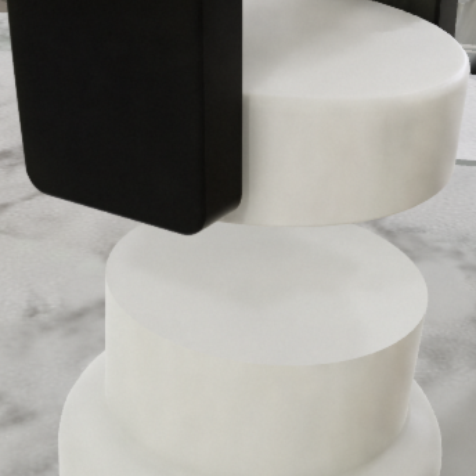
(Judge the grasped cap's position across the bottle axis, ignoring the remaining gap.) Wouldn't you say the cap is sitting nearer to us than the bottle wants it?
No

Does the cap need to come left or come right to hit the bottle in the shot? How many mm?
Right, 2.8 mm

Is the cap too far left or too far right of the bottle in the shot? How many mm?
Left, 2.8 mm

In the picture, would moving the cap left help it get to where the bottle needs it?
No
